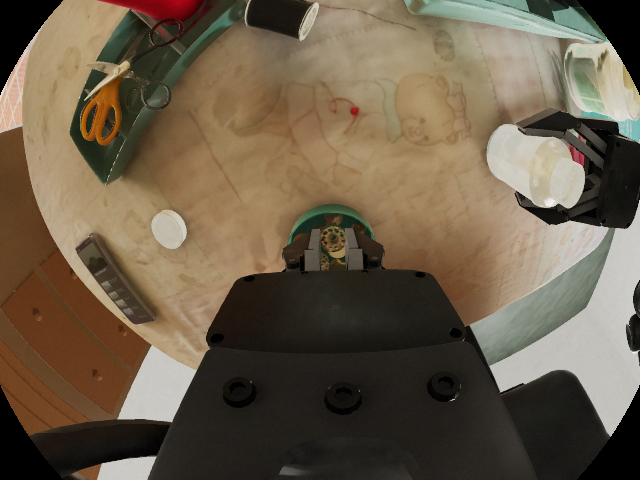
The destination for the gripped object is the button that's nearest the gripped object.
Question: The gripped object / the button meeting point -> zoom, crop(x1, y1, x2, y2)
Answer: crop(290, 180, 390, 280)
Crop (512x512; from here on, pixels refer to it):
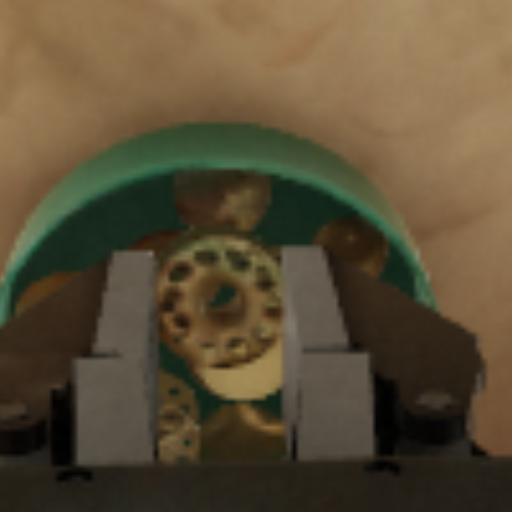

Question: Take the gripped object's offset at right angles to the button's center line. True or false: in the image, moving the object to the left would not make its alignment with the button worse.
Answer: False

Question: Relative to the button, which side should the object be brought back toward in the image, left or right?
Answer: Right

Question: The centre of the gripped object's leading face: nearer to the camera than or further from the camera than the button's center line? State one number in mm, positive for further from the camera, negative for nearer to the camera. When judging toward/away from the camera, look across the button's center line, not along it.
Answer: -0.7

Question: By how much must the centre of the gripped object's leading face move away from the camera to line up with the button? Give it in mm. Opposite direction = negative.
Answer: +0.7

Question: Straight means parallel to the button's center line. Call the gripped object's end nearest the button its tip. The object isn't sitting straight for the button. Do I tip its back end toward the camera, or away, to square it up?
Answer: Away

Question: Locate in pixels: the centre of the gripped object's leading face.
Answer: [217, 287]

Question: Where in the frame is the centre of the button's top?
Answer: [221, 196]

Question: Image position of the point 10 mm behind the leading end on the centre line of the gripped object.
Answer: [217, 304]

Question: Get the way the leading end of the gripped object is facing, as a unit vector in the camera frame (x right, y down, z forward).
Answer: [0.04, -0.26, 0.96]

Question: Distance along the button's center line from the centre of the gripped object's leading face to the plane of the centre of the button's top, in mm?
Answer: 33.9 mm

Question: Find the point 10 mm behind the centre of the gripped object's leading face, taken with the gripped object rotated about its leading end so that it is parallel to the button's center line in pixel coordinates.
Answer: [219, 320]

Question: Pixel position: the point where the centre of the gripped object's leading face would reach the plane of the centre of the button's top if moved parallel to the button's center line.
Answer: [210, 193]

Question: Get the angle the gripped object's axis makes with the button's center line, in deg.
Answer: 15.4
